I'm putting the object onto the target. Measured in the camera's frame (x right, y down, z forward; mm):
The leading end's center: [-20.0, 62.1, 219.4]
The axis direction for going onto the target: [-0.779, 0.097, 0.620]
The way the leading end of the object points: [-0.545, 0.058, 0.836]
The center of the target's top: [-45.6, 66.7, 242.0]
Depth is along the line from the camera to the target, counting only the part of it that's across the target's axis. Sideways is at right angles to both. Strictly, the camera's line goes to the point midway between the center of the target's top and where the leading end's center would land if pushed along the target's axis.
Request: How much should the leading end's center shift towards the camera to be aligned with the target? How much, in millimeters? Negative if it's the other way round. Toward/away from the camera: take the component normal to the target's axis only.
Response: -2.0

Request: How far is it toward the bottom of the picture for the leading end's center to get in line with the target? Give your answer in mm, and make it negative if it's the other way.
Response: 0.7

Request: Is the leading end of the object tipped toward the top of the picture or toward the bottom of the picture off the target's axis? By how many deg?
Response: Up, 7°

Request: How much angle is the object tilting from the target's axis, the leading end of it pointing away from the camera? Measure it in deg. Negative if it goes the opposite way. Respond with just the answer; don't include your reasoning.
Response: 17
